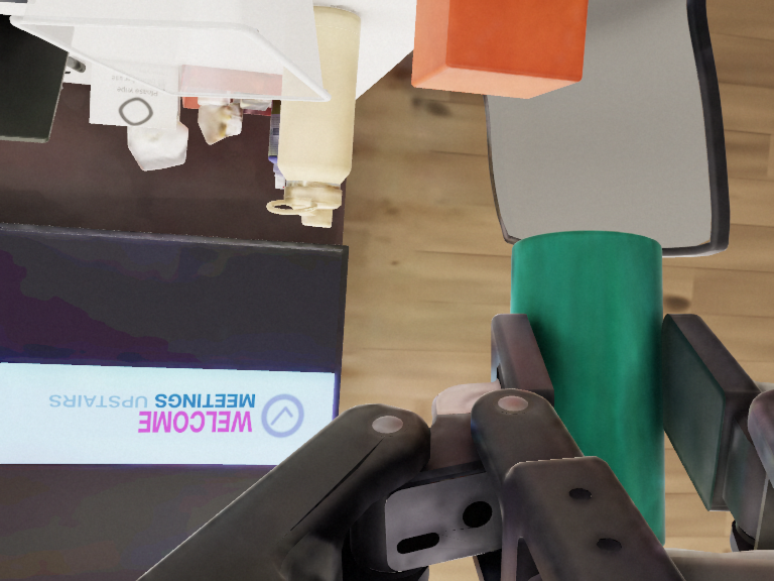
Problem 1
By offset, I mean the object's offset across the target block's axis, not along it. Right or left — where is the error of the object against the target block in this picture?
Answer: Right
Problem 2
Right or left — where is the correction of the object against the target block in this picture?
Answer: Left
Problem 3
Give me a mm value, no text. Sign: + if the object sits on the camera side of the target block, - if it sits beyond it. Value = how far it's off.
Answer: 8
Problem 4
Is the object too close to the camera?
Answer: Yes.
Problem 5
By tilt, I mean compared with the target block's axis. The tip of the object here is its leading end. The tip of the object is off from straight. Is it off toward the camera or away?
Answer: away
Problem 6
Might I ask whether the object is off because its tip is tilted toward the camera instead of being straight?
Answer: No
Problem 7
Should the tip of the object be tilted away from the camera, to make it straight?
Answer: No
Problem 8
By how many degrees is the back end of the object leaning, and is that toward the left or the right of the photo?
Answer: 3°, toward the right.
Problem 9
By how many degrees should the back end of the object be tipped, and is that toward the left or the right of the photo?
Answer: 3°, toward the left.
